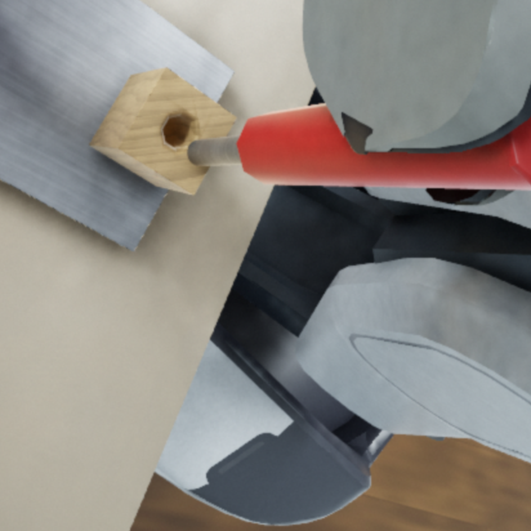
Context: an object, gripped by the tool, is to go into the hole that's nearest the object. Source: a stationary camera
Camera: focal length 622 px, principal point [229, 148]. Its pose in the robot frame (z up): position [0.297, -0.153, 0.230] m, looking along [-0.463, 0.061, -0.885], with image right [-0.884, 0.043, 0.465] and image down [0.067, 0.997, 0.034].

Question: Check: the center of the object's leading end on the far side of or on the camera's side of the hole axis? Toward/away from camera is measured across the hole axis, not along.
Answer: far side
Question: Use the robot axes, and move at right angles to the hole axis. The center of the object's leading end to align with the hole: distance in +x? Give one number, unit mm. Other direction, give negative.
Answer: 5.5
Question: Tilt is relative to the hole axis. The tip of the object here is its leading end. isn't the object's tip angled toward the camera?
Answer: yes
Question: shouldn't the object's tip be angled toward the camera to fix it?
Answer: no
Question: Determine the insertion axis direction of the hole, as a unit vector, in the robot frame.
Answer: [0.00, 0.00, -1.00]
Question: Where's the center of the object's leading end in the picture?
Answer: [198, 153]
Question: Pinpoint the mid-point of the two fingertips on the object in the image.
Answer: [391, 187]
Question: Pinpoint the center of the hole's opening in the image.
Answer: [180, 132]
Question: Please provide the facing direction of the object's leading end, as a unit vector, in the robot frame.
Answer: [0.04, 0.07, -1.00]
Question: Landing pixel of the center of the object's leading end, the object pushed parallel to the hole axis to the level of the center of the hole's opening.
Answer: [197, 152]
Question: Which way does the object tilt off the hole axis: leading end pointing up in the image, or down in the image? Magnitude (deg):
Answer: down, 4°
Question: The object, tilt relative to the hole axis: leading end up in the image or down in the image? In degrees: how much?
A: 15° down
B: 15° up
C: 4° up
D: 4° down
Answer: D
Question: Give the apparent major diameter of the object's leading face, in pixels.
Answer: 26 px
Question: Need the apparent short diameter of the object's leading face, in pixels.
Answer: 23 px
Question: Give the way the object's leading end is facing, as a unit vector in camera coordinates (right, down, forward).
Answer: [-0.50, 0.04, 0.87]
